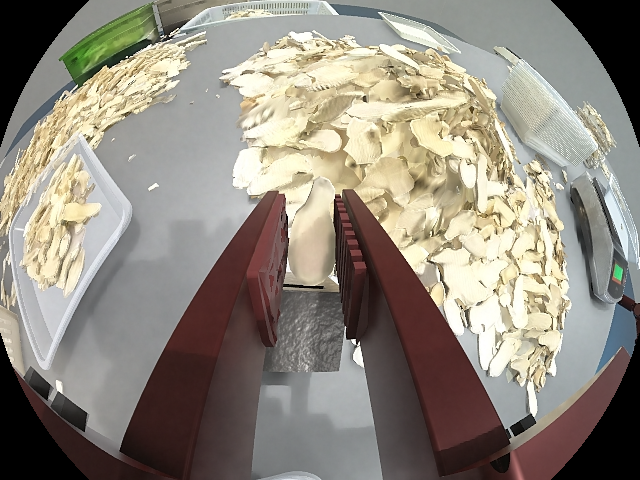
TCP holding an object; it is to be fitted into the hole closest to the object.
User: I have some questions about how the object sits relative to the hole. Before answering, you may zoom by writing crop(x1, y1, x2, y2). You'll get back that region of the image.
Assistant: crop(190, 120, 410, 340)
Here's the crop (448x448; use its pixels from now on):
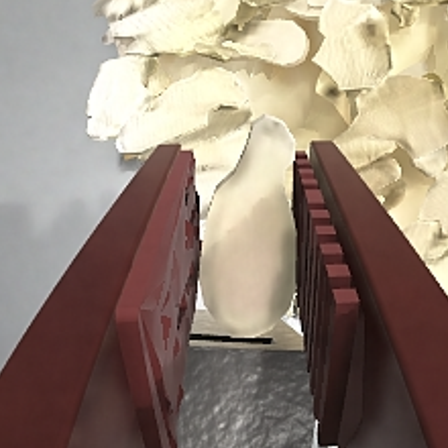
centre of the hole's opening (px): (223, 338)
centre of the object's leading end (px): (244, 334)
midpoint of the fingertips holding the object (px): (246, 205)
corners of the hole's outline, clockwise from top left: (170, 332), (271, 337), (277, 344), (170, 338)
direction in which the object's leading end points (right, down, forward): [-0.11, 0.96, 0.25]
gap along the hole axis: 2.2 mm
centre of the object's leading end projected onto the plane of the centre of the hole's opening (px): (243, 347)

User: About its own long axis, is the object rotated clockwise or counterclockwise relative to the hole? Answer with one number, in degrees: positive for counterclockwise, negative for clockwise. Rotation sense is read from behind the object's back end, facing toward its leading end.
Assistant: 0

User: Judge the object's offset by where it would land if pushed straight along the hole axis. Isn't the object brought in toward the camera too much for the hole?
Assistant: Yes

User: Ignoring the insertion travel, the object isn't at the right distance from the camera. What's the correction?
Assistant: Move it farther from the camera.

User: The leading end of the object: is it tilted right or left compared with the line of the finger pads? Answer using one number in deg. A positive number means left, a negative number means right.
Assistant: 7

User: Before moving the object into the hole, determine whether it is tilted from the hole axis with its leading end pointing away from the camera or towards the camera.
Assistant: away

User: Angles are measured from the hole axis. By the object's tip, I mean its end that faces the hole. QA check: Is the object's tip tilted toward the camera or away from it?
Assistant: The tip is tilted 14° away from the camera.

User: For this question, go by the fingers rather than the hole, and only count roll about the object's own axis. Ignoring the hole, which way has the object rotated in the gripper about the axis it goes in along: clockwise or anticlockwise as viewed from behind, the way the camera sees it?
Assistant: anticlockwise

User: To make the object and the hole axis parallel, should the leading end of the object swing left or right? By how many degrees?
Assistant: right, 1 degree

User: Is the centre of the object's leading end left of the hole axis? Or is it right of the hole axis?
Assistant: right

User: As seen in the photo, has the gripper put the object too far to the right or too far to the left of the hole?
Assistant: It has put it too far to the right.
